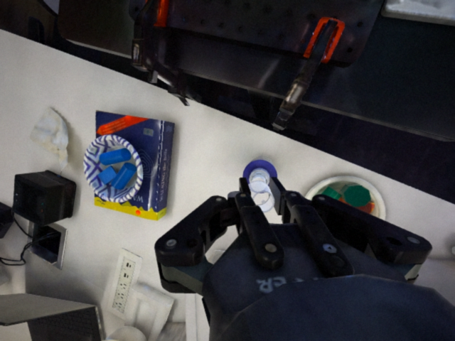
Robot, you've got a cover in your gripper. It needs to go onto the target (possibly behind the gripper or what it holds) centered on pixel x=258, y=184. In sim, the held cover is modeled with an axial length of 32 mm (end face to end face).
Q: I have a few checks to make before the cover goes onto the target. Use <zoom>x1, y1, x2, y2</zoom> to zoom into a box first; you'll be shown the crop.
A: <zoom>200, 150, 300, 250</zoom>
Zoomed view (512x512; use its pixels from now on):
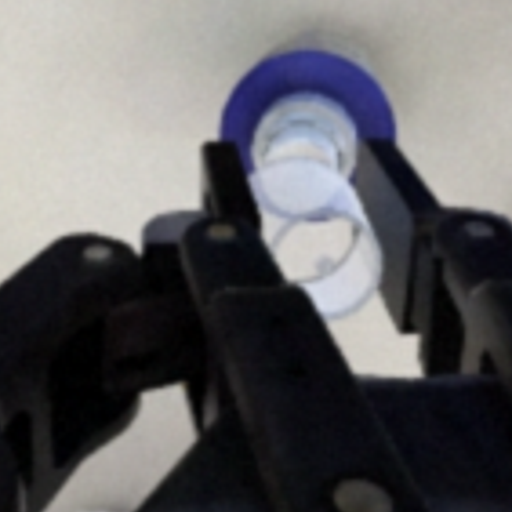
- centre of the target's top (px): (298, 176)
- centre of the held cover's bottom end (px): (295, 220)
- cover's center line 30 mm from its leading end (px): (323, 263)
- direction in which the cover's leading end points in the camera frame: [0.02, -0.10, 0.99]
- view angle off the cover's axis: 15.8 degrees
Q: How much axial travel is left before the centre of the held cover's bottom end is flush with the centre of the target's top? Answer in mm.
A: Can't tell exactly when looking along the axis: about 17 to 38 mm. A look from the side would help.
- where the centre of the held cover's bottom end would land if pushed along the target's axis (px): (300, 188)
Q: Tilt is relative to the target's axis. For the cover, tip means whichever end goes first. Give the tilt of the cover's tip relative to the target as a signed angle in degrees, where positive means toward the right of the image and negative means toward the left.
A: -11.1°
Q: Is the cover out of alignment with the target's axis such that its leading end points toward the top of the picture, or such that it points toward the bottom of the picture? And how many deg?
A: down, 2.3 degrees
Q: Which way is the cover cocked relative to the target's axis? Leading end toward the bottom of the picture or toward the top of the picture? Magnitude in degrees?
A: down, 2.3 degrees
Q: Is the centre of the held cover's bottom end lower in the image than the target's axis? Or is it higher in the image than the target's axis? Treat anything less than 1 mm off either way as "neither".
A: lower
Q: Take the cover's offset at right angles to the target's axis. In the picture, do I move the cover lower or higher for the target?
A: Move it higher in the picture.
